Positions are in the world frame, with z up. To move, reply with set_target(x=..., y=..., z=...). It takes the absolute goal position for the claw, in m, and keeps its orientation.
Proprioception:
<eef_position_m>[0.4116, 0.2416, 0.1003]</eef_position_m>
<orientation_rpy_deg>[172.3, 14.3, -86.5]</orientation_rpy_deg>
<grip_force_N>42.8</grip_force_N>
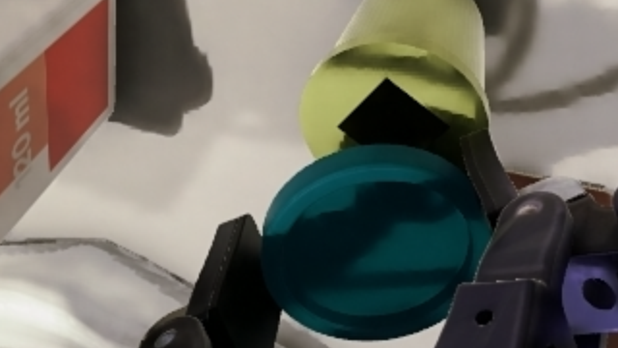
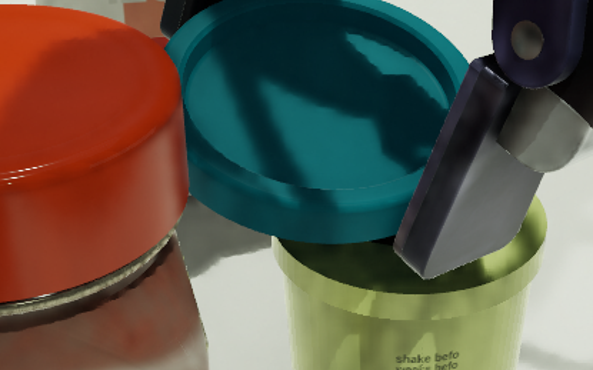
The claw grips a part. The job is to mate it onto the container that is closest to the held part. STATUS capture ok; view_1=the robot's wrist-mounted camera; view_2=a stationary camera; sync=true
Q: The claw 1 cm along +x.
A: set_target(x=0.4216, y=0.2416, z=0.1003)
